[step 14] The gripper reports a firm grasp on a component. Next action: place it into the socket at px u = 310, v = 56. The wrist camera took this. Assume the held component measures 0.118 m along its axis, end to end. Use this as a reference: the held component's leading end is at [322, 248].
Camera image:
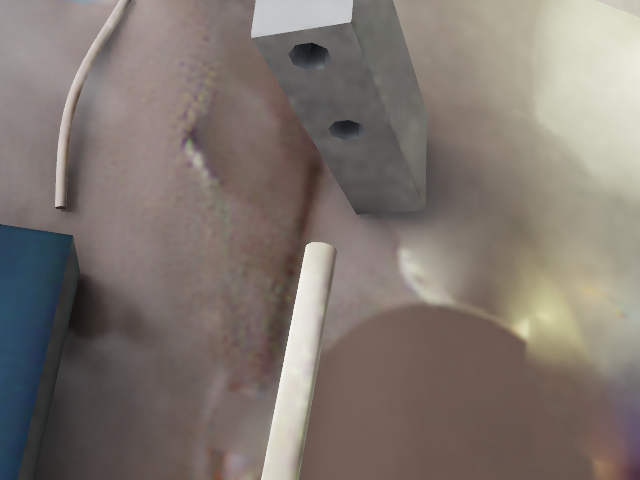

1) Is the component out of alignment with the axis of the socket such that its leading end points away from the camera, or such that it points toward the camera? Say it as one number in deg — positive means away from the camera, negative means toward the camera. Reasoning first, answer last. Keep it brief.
Leading end at [322, 248]
30 mm back along its center line: [289, 424]
If it were straight, that would be at [307, 426]
The difference has a component of 0.6 px away from the camera
At about 0.99 px/mm, that's 0.6 / 0.99 = 0.6 mm
Its back end leans asin(0.6 / 30) = 1° that way, so its leading end points toward the camera
So: -1

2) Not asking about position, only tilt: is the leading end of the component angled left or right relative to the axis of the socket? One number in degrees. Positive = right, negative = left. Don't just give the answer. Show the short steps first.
Leading end at [322, 248]
30 mm back along its center line: [289, 424]
If it were straight, that would be at [307, 426]
The difference has a component of 17.9 px left
At about 6.44 px/mm, that's 17.9 / 6.44 = 2.8 mm
Its back end leans asin(2.8 / 30) = 5° that way, so its leading end points right
So: 5

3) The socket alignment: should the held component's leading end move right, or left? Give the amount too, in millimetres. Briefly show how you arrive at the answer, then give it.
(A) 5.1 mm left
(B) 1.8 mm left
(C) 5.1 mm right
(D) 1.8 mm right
Leading end at [322, 248], socket at [310, 56]
Gap along the axis ≈ 33.6 mm
Pushed straight in, it lands at [334, 87]
Its miss has a component of 27.4 px right
Scale that way ≈ 5.38 px/mm
Offset = 27.4 / 5.38 = 5.1 mm
So: A

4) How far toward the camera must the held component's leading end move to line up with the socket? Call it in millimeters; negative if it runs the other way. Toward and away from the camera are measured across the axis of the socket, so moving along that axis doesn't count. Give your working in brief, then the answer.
Leading end at [322, 248], socket at [310, 56]
Gap along the axis ≈ 33.6 mm
Pushed straight in, it lands at [334, 87]
Its miss has a component of 28.0 px away from the camera
Scale that way ≈ 3.33 px/mm
Offset = 28.0 / 3.33 = 8.4 mm
So: 8.4
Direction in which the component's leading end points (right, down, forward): [0.17, -0.91, 0.38]
